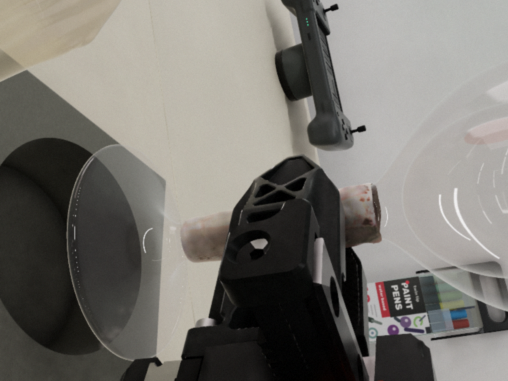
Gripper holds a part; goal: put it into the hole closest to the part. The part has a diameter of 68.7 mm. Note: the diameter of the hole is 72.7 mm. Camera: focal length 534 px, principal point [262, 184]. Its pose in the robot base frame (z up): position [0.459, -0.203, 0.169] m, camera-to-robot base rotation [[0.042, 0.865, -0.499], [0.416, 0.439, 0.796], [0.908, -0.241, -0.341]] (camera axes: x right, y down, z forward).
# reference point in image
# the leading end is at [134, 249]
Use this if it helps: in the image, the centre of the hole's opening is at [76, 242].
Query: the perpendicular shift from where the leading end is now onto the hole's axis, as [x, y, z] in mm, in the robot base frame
[-5.8, -4.1, 0.0]

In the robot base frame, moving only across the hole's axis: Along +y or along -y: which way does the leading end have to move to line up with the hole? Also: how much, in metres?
-y, 0.0041 m

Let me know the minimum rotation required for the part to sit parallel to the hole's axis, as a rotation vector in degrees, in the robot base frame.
[5, -2, 0]

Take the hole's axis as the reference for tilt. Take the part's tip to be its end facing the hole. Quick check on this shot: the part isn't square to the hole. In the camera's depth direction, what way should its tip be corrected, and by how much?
Away from the camera, 4°

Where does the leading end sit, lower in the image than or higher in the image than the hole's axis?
lower

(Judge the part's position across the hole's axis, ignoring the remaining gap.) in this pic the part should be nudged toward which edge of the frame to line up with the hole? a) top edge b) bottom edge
a
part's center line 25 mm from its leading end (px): [205, 238]
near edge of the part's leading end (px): [68, 269]
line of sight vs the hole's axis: 50°
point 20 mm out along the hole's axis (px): [125, 229]
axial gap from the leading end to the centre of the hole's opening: 0.0212 m
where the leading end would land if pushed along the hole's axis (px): [82, 262]
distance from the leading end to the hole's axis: 0.0070 m
